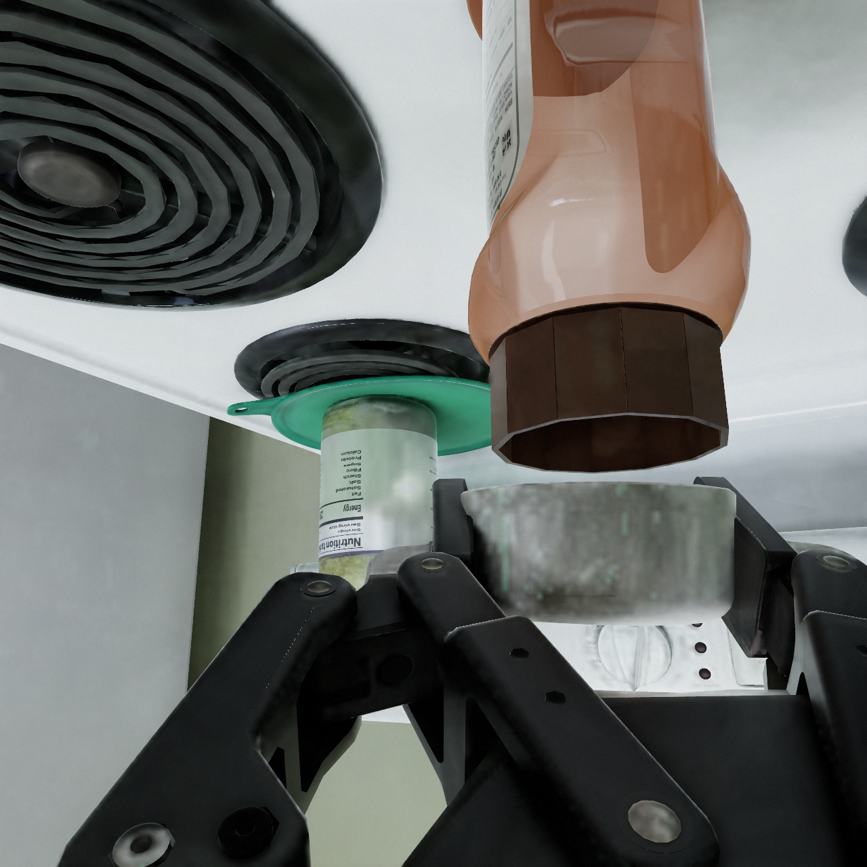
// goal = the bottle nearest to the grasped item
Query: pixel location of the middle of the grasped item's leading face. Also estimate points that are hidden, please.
[592, 494]
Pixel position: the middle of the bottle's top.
[608, 448]
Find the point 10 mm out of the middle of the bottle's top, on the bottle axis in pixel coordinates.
[611, 495]
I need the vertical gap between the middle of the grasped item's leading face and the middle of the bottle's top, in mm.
10 mm
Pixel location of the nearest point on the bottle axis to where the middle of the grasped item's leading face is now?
[611, 493]
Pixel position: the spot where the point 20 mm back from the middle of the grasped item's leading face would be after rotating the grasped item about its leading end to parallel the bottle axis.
[598, 594]
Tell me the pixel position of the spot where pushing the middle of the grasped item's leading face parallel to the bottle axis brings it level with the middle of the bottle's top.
[590, 449]
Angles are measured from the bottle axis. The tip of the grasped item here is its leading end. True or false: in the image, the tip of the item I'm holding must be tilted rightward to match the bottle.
False
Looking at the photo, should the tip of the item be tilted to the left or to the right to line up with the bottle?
To the left.
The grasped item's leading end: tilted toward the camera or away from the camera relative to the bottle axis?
Toward
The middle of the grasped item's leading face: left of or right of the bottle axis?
Left
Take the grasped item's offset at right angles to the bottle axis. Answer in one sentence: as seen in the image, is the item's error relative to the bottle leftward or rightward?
Its error is leftward.
